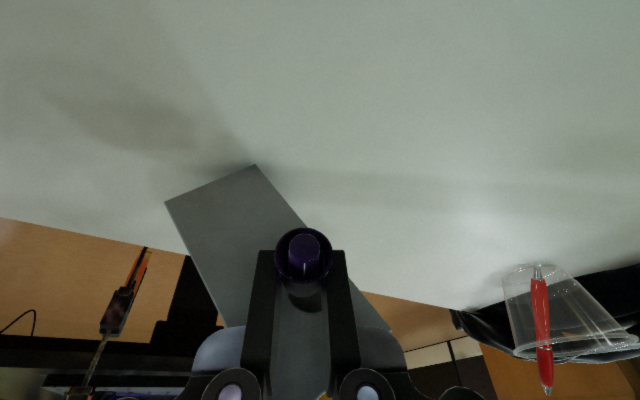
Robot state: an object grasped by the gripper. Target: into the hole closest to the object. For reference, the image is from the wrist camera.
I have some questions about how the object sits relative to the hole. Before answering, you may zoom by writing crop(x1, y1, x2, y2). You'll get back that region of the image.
crop(230, 190, 410, 370)
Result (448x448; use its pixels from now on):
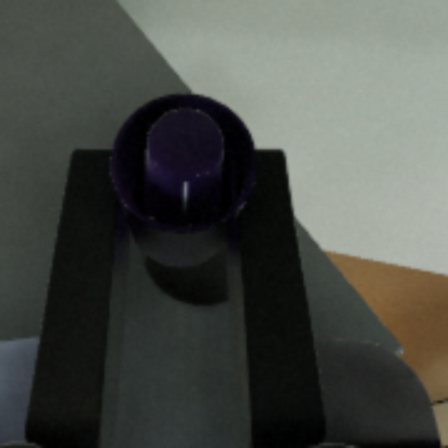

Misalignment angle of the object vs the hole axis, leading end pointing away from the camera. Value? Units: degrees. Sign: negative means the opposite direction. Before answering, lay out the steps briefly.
If it were straight, the object would be seen about 23° from end-on
It's seen about 17° from end-on
Its rear end leans 23 - 17 = 6° toward the camera, so its leading end points away from the camera
Answer: +6

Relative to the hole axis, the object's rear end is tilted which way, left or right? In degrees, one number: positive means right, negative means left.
0

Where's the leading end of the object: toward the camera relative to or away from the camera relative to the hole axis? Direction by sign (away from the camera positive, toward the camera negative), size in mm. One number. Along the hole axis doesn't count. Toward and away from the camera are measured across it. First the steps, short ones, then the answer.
Leading end at (181, 214), hole at (203, 241)
Gap along the axis ≈ 17.4 mm
Pushed straight in, it lands at (179, 255)
Its miss has a component of 15.8 px toward the camera
Scale that way ≈ 5.57 px/mm
Offset = 15.8 / 5.57 = 2.8 mm
Answer: -2.8
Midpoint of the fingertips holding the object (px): (181, 200)
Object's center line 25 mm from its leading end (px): (184, 154)
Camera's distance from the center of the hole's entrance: 12.7 cm
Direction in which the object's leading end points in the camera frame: [-0.07, 0.53, 0.84]
